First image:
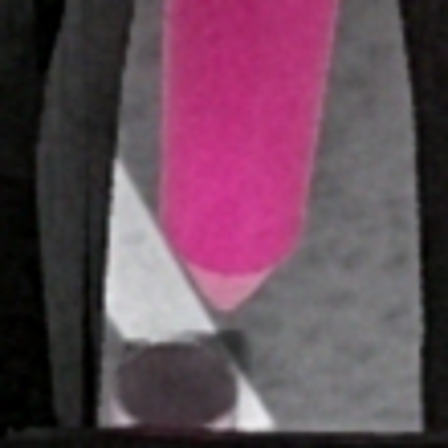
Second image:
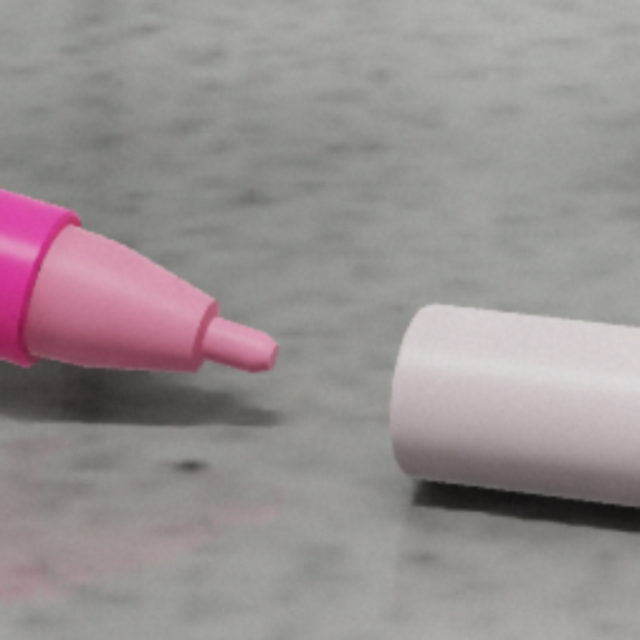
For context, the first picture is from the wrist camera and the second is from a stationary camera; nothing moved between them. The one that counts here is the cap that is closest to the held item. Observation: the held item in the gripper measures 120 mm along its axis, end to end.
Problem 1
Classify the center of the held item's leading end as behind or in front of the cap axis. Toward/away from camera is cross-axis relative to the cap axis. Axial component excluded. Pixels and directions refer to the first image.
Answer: behind
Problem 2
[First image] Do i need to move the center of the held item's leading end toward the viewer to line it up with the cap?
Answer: yes
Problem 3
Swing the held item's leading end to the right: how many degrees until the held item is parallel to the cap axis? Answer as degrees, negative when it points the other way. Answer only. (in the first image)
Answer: 1
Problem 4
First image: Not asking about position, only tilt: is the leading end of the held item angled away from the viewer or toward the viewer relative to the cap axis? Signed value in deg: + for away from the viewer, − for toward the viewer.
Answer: 12
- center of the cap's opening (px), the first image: (175, 387)
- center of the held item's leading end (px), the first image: (224, 301)
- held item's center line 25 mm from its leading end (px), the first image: (232, 207)
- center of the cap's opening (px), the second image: (420, 390)
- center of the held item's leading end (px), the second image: (273, 357)
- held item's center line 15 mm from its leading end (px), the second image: (126, 312)
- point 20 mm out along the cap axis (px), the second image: (218, 366)
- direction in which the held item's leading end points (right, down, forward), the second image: [0.91, 0.30, -0.27]
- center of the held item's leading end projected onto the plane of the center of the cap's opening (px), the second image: (443, 378)
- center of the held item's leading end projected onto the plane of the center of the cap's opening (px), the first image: (220, 375)
